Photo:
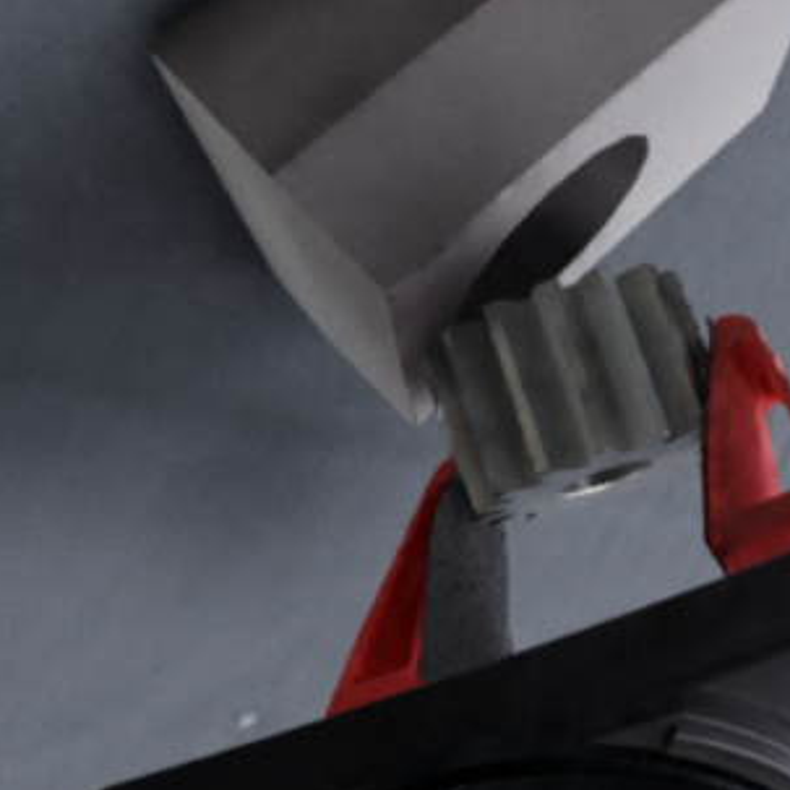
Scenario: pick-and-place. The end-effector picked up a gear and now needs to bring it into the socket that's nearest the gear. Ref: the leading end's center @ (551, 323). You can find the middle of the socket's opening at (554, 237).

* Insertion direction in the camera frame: [-0.70, -0.69, 0.19]
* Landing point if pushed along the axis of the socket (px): (509, 283)
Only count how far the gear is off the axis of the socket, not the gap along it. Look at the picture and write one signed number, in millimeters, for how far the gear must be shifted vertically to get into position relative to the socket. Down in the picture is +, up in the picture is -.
-10.0 mm
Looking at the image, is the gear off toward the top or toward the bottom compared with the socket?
It's off toward the bottom of the image.
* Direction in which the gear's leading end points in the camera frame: [-0.31, -0.91, 0.26]
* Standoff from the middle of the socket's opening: 9.4 mm
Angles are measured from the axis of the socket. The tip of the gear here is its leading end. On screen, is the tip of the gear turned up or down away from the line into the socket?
up
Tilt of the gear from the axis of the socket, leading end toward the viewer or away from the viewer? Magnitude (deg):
8° away
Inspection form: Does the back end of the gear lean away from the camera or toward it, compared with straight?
The back end leans 8° toward the camera.
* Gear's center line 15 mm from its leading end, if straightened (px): (620, 390)
